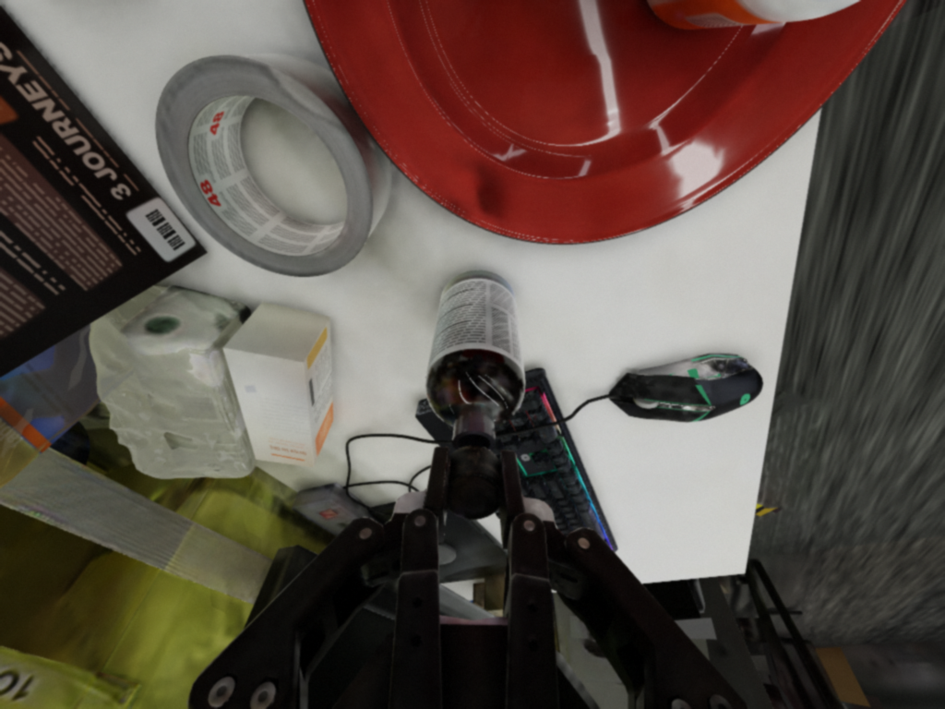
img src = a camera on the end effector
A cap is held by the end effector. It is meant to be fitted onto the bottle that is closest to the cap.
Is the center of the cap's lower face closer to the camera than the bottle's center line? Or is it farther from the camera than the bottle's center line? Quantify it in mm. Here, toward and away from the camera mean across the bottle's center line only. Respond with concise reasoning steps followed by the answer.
Leading end at (473, 467), bottle at (473, 443)
Gap along the axis ≈ 11.6 mm
Pushed straight on, it lands at (473, 447)
Its miss has a component of 3.9 px farther from the camera
Scale that way ≈ 1.12 px/mm
Offset = 3.9 / 1.12 = 3.5 mm
Answer: farther, 3.5 mm
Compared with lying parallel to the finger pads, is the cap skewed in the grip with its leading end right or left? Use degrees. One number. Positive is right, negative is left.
0
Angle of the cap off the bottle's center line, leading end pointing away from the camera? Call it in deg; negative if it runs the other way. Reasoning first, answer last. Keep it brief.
If it were straight, the cap would be seen about 60° from end-on
It's seen about 38° from end-on
Its back end leans 60 - 38 = 22° closer to the camera, so its leading end points farther from the camera
Answer: +22
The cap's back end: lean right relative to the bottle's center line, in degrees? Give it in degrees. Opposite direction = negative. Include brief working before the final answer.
Leading end at (473, 467)
20 mm back along its center line: (472, 497)
If it were straight, that would be at (472, 508)
The difference has a component of 0.6 px right
At about 2.25 px/mm, that's 0.6 / 2.25 = 0.3 mm
Its back end leans asin(0.3 / 20) = 1° that way, so its leading end points left
Answer: +1
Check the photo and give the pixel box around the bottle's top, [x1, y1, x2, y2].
[452, 430, 495, 455]
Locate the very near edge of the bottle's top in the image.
(474, 430)
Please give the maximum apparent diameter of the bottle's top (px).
44 px
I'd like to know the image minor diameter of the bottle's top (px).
25 px
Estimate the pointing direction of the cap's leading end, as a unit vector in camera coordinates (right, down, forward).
[0.01, -0.35, 0.94]
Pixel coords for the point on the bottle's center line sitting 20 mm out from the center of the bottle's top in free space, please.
(472, 480)
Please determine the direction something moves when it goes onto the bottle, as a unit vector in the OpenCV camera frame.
[0.03, -0.66, 0.75]
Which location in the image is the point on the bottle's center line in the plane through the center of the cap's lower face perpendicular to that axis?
(473, 464)
